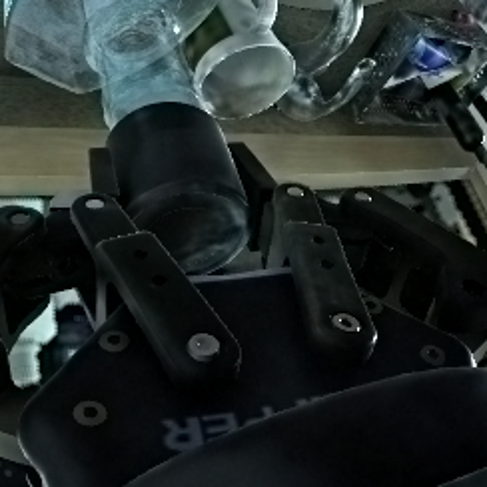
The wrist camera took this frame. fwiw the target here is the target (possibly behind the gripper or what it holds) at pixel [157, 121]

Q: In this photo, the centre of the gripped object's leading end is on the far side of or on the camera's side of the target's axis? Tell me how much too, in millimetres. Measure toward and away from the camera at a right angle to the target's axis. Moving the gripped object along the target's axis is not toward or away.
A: far side, 3.1 mm
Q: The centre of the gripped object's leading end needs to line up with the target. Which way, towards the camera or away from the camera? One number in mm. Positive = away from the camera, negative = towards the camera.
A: -3.1
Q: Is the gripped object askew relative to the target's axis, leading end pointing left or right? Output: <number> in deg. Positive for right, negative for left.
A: 0
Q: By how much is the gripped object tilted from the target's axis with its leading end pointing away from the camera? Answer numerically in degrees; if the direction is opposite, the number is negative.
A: 19
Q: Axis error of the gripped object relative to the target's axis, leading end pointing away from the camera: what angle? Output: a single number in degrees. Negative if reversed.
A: 19
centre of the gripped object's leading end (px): (164, 151)
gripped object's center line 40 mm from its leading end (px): (185, 233)
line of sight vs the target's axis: 53°
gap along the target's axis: 11.2 mm
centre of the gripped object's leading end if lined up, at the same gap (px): (164, 146)
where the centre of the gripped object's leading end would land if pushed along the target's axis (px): (157, 127)
